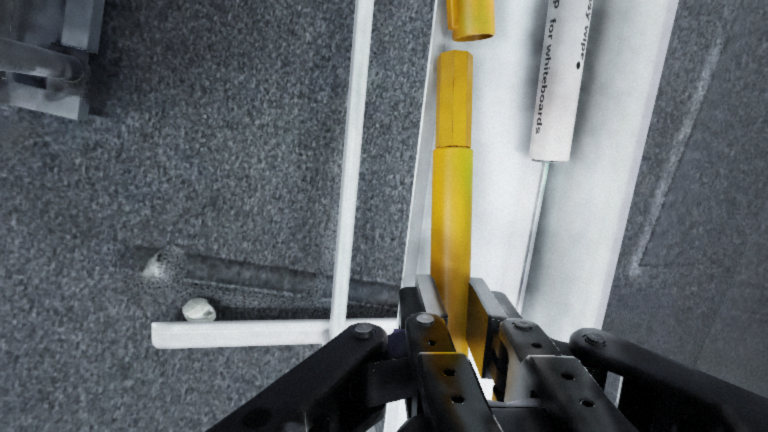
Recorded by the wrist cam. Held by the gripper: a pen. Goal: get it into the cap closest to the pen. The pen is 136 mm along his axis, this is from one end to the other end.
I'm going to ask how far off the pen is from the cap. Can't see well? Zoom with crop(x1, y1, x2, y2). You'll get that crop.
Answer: crop(330, 0, 520, 190)
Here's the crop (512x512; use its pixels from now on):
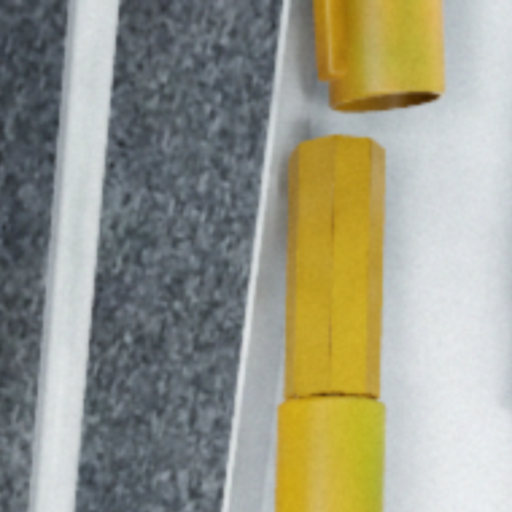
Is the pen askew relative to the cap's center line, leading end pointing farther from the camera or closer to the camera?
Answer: Farther
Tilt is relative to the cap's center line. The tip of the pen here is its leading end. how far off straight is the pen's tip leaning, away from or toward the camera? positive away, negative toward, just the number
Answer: +14.6°
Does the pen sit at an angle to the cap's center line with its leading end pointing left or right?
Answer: Right
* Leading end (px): (337, 152)
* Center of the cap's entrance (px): (386, 102)
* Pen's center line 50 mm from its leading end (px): (329, 498)
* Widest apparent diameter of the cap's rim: 107 px
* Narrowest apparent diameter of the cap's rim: 15 px
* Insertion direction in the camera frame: [-0.08, -0.96, -0.26]
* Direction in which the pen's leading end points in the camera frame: [0.02, -1.00, -0.02]
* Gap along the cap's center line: 6.0 mm
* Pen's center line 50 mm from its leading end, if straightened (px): (348, 492)
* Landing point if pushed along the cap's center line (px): (335, 108)
